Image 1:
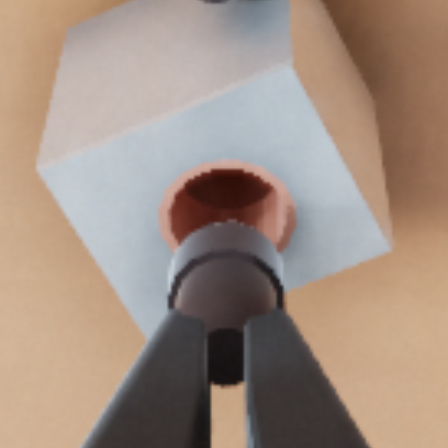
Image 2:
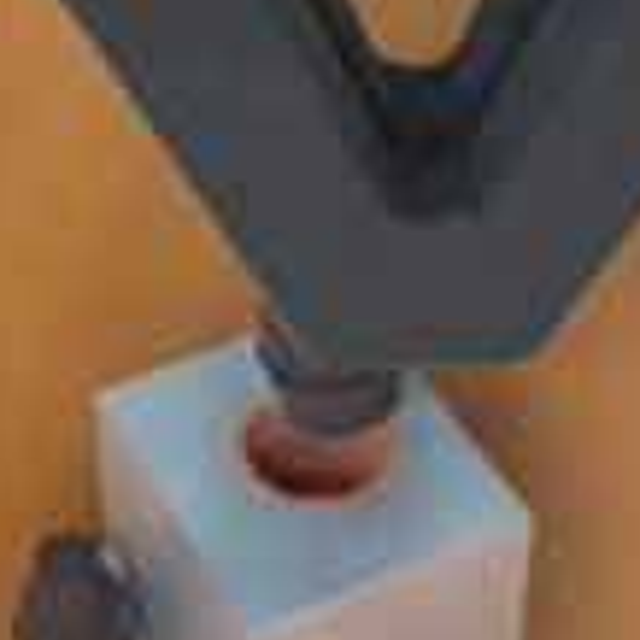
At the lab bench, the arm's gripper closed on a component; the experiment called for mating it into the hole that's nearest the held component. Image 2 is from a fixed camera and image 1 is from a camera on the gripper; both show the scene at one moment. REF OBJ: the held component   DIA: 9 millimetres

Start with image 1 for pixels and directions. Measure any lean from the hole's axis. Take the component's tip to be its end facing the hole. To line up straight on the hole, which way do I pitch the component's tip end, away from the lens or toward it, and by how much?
Toward the lens, 9°
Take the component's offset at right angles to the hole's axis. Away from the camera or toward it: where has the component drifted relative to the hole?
Away from it
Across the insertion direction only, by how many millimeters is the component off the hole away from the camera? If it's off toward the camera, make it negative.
+1.6 mm
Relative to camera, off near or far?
Far
